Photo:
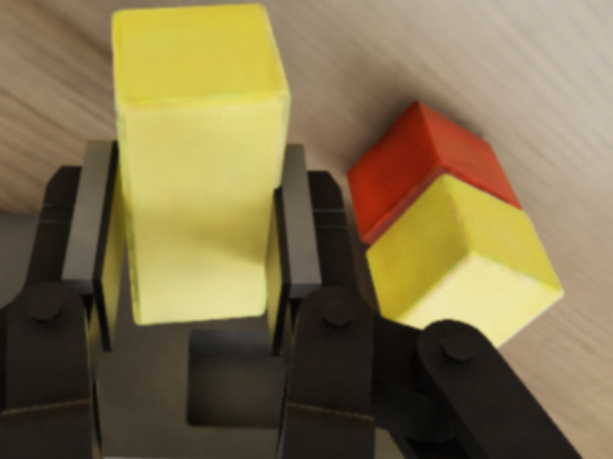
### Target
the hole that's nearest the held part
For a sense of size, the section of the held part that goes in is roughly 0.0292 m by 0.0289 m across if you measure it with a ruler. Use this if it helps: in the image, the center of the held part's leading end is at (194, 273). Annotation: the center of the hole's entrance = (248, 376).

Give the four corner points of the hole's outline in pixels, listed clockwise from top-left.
(189, 328), (303, 333), (314, 430), (185, 426)
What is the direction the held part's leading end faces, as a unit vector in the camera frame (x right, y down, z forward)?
[-0.02, 0.68, 0.73]
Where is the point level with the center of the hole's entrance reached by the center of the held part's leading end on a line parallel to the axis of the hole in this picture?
(190, 347)
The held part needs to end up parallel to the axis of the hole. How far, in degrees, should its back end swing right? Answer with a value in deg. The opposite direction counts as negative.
1
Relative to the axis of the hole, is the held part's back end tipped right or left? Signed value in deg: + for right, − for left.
-1
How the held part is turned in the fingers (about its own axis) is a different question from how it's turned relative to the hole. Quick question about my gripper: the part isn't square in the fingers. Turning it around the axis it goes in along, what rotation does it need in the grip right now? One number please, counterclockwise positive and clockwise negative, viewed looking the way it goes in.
-7°
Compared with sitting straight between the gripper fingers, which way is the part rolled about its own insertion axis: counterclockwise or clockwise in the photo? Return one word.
counterclockwise
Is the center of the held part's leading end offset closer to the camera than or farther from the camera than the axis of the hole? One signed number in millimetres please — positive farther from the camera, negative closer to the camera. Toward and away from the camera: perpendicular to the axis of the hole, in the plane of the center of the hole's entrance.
7
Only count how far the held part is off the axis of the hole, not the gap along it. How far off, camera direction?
7 mm too far from the camera.
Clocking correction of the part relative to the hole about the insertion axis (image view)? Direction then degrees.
CW 7 deg
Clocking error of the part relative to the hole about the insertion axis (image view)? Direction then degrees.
CCW 7 deg
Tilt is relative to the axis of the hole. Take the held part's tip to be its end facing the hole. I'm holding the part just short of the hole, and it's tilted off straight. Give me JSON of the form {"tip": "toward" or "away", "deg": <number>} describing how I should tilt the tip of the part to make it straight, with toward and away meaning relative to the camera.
{"tip": "toward", "deg": 6}
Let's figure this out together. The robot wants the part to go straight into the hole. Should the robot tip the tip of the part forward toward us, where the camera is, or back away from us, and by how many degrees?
Forward toward us, 6 degrees.
